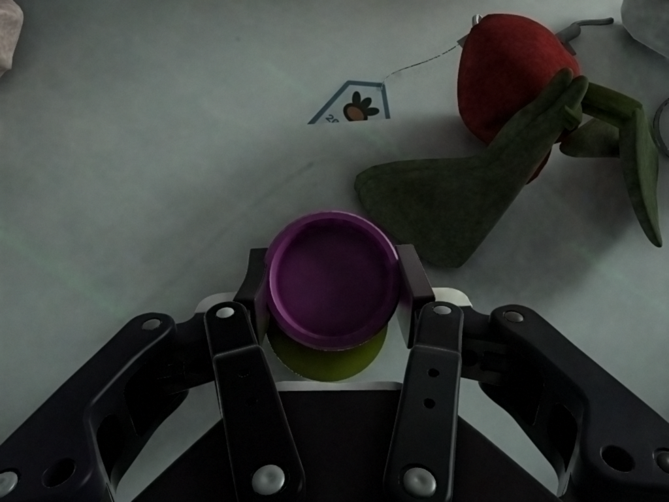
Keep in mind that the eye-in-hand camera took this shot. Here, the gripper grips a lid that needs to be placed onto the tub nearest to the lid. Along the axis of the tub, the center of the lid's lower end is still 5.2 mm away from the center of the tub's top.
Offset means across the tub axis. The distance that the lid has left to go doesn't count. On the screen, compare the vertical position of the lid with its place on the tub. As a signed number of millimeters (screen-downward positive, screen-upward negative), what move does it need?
+12.3 mm
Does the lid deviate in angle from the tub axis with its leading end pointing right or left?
right
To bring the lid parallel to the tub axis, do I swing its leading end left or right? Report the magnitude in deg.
left, 9.6 degrees
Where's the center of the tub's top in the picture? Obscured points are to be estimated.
(327, 315)
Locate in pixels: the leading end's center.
(331, 280)
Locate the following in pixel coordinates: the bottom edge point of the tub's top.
(327, 382)
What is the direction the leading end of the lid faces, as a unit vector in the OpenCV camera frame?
[-0.02, 0.25, 0.97]
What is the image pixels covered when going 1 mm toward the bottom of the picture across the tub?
2.7
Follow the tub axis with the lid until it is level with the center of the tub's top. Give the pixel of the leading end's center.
(329, 283)
